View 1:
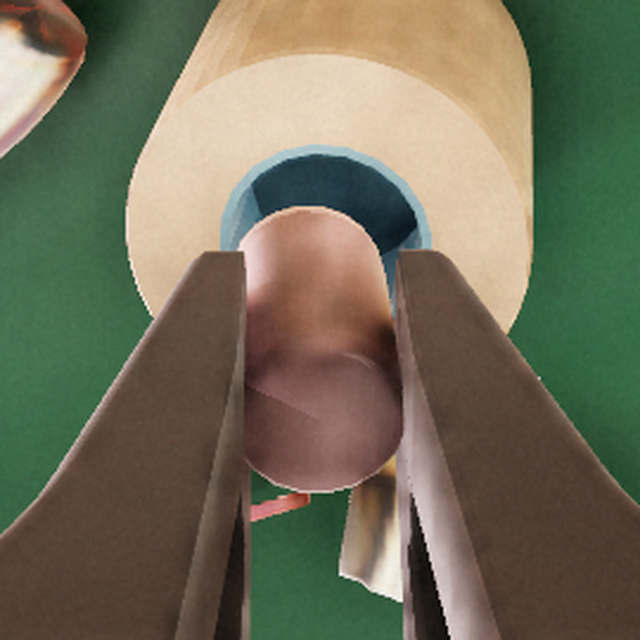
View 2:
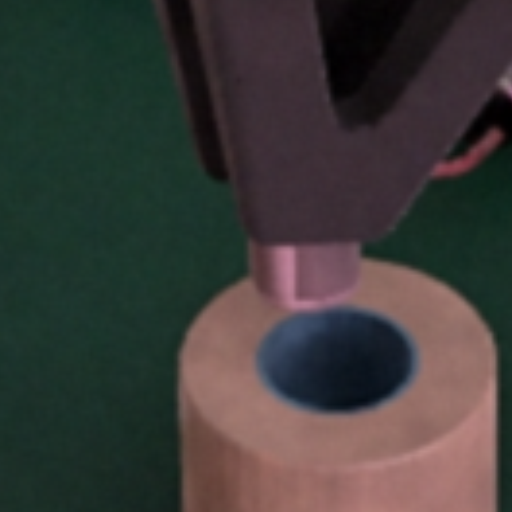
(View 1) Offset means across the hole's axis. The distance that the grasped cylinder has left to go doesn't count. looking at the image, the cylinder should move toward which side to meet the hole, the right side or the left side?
the right side
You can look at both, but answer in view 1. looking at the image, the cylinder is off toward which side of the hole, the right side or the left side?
the left side
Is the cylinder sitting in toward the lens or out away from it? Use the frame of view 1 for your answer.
in
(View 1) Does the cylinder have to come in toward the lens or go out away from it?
out
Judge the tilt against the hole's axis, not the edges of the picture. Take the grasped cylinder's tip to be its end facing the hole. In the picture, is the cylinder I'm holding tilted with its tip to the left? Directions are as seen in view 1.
Yes
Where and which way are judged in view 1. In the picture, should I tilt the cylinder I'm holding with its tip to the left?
No
